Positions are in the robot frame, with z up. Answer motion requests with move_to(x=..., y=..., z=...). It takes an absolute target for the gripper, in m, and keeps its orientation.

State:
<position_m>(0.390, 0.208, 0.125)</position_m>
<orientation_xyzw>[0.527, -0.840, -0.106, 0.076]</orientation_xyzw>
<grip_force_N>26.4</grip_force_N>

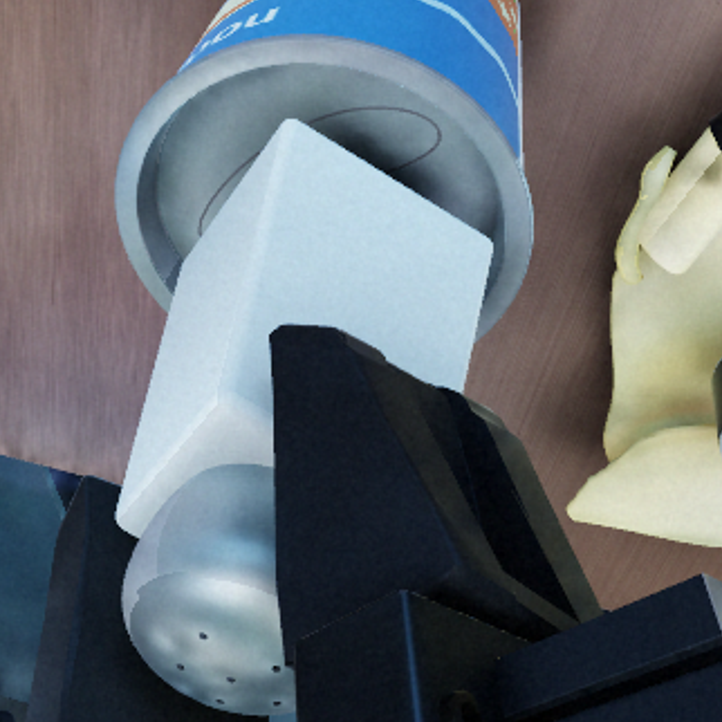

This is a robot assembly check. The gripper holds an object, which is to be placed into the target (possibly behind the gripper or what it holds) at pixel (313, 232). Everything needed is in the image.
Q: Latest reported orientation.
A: [0.527, -0.840, -0.106, 0.076]

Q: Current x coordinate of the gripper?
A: 0.390

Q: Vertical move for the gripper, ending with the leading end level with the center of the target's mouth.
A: move_to(x=0.390, y=0.208, z=0.122)
